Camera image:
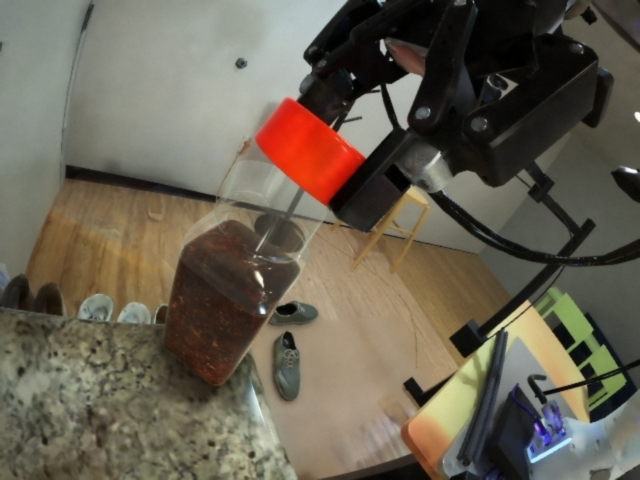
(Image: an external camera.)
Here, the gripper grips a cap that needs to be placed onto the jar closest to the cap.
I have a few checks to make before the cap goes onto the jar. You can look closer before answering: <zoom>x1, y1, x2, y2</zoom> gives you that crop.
<zoom>170, 90, 370, 290</zoom>
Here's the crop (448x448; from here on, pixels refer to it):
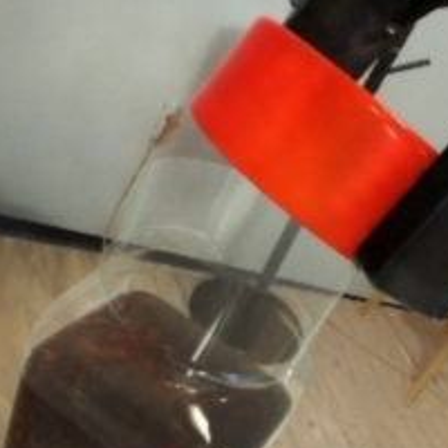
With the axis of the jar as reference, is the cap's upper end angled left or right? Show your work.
Lower end at (306, 192)
20 mm back along its center line: (373, 111)
If it were straight, that would be at (357, 103)
The difference has a component of 18.2 px right
At about 5.42 px/mm, that's 18.2 / 5.42 = 3.4 mm
Its upper end leans asin(3.4 / 20) = 10° that way, so its lower end points left
Final answer: Right
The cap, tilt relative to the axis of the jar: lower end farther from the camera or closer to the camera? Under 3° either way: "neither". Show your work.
If it were straight, the cap would be seen about 70° from end-on
It's seen about 80° from end-on
Its upper end leans 80 - 70 = 10° farther from the camera, so its lower end points closer to the camera
Final answer: Closer
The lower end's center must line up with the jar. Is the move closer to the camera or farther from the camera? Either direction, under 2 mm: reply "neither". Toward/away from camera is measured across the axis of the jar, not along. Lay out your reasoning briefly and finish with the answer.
Lower end at (306, 192), jar at (248, 220)
Gap along the axis ≈ 14.0 mm
Pushed straight on, it lands at (274, 249)
Its miss has a component of 12.8 px closer to the camera
Scale that way ≈ 2.09 px/mm
Offset = 12.8 / 2.09 = 6.1 mm
Final answer: Farther
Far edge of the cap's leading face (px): (311, 169)
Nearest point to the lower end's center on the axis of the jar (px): (278, 164)
